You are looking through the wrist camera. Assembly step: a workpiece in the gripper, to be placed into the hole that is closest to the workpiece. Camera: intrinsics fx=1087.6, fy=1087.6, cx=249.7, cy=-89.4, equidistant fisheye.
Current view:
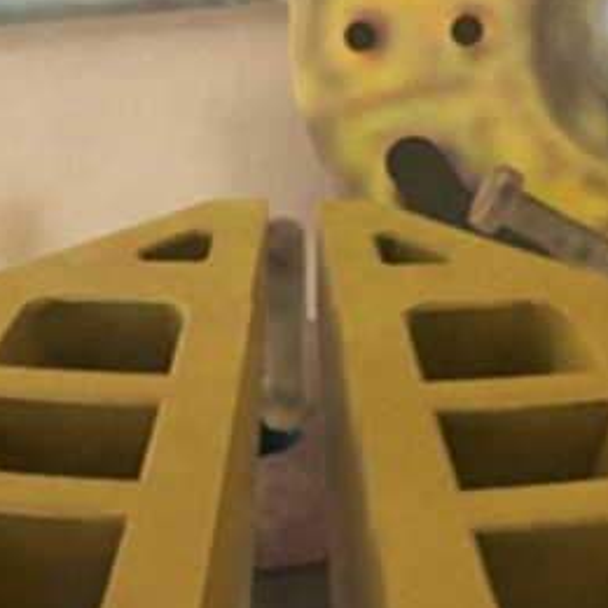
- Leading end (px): [290, 407]
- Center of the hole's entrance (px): [261, 428]
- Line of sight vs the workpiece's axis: 39 deg
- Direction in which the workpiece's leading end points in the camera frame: [0.05, 0.91, 0.42]
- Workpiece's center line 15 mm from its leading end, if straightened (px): [288, 292]
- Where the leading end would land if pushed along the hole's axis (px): [290, 439]
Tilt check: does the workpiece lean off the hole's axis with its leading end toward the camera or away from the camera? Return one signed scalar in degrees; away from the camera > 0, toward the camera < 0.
+6
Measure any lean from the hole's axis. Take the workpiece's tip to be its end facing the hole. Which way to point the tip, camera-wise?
Toward the camera.
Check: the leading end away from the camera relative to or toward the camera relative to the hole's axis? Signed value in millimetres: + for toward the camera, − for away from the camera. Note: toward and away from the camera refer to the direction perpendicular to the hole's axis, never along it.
+2
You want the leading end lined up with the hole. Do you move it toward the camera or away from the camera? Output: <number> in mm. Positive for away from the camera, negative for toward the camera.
+2
